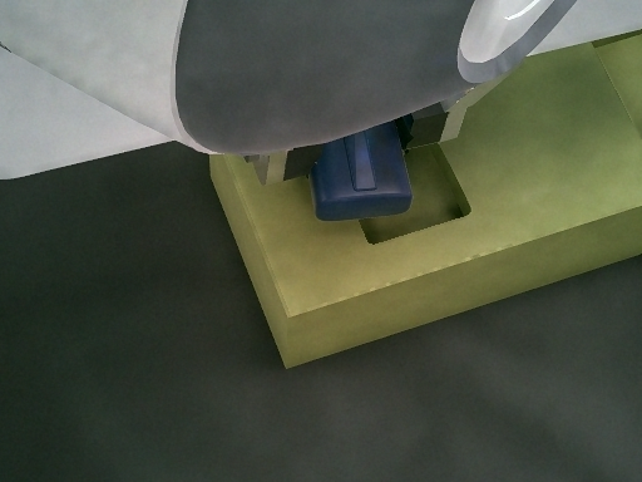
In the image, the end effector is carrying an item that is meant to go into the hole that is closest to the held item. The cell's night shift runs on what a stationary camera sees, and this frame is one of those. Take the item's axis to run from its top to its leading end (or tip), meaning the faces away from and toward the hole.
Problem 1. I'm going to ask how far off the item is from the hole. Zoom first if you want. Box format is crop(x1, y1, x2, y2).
crop(120, 0, 510, 390)
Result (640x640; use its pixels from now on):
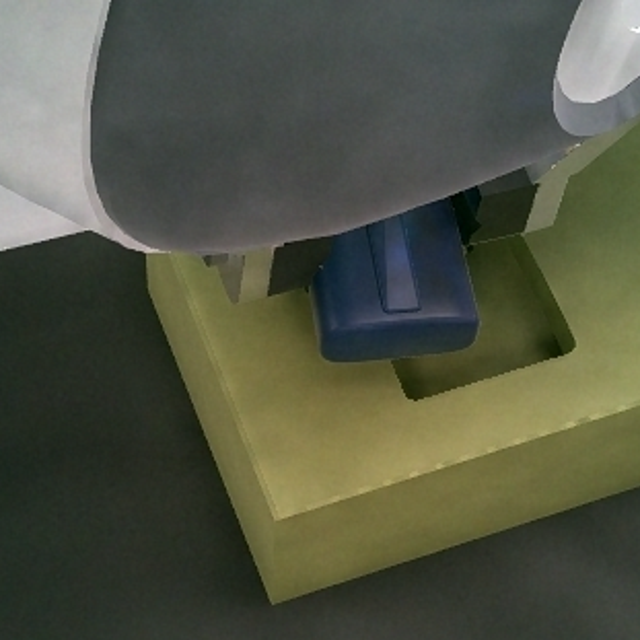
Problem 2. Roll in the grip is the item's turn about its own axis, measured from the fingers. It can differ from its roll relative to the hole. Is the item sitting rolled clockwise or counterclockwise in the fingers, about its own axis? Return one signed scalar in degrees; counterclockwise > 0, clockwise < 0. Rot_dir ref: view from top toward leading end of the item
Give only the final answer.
-9
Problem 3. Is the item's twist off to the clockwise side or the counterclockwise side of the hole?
clockwise
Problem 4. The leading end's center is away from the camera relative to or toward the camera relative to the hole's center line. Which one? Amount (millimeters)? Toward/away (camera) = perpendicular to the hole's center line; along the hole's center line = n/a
toward, 3.0 mm
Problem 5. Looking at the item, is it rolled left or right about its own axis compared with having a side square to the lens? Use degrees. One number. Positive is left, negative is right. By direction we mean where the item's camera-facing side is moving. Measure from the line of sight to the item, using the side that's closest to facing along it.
-23
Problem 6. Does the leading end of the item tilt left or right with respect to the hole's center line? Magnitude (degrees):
left, 5°
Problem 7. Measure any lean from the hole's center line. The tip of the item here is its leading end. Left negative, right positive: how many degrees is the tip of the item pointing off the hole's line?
-5°
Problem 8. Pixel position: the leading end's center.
[375, 257]
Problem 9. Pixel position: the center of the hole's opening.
[445, 267]
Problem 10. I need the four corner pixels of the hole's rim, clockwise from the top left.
[315, 187], [480, 139], [579, 349], [408, 403]
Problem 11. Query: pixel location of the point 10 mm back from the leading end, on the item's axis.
[384, 224]
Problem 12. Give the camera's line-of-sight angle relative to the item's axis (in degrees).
31°
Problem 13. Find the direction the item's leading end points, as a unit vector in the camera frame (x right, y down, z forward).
[-0.12, 0.46, 0.88]
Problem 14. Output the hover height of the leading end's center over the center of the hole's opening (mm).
5.6 mm
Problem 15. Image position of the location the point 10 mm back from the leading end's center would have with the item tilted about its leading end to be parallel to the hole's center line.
[378, 223]
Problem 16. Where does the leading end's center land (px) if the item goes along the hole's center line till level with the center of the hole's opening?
[374, 275]
